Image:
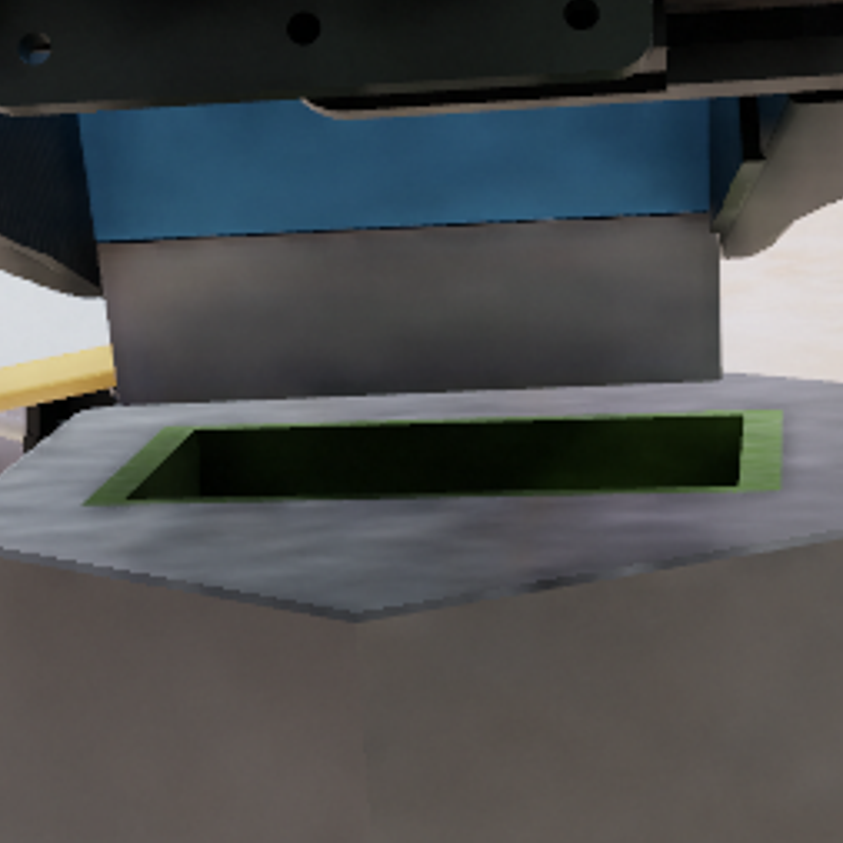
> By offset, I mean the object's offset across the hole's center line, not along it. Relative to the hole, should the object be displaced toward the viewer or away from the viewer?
Toward the viewer

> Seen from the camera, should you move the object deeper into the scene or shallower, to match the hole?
Shallower

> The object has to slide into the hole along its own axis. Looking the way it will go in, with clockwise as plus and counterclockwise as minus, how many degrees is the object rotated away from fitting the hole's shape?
-4°

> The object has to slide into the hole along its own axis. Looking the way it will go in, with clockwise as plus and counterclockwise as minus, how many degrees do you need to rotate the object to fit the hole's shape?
+4°

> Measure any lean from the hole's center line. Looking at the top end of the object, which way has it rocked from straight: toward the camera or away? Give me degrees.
Toward the camera, 15°

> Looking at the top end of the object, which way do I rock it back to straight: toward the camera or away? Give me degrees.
Away from the camera, 15°

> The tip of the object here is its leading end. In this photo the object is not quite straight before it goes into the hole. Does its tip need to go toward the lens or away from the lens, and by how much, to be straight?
Toward the lens, 15°

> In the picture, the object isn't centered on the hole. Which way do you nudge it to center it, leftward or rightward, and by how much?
Rightward, 1.4 mm

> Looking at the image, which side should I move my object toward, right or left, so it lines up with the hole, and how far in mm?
Right, 1.4 mm

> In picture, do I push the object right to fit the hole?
Yes
